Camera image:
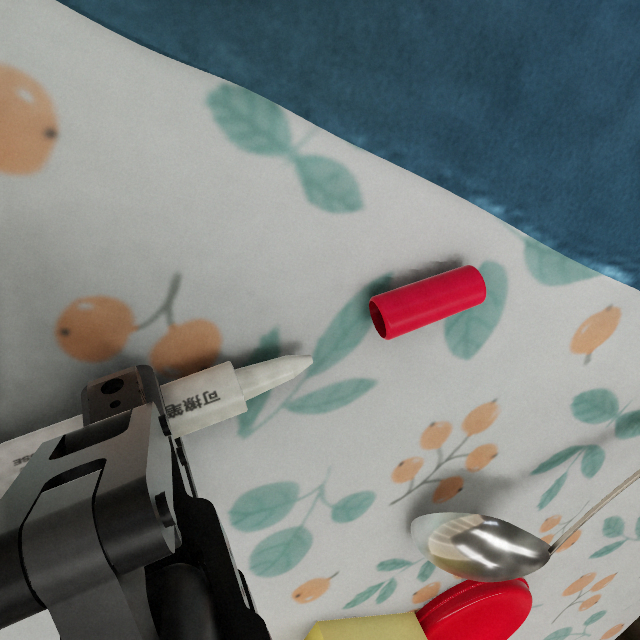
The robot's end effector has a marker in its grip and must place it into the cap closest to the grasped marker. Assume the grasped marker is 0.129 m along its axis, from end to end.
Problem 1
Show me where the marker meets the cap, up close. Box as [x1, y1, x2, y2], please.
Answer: [220, 210, 450, 440]
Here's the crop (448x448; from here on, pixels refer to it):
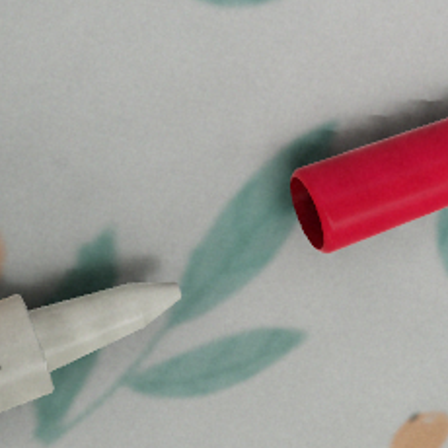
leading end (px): (178, 289)
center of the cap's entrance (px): (306, 213)
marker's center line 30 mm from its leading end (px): (14, 350)
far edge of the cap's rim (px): (297, 217)
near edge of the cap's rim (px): (316, 209)
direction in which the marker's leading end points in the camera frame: [0.92, -0.33, 0.22]
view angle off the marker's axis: 79°
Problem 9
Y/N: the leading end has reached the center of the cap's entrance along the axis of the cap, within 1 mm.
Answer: no
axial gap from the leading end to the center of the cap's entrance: 24.5 mm
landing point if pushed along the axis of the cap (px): (306, 242)
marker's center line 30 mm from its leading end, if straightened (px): (14, 350)
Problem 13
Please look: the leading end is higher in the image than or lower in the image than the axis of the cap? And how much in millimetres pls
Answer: lower, 4.7 mm
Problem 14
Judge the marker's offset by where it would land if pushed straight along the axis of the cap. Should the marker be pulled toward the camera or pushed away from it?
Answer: pulled
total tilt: 3°
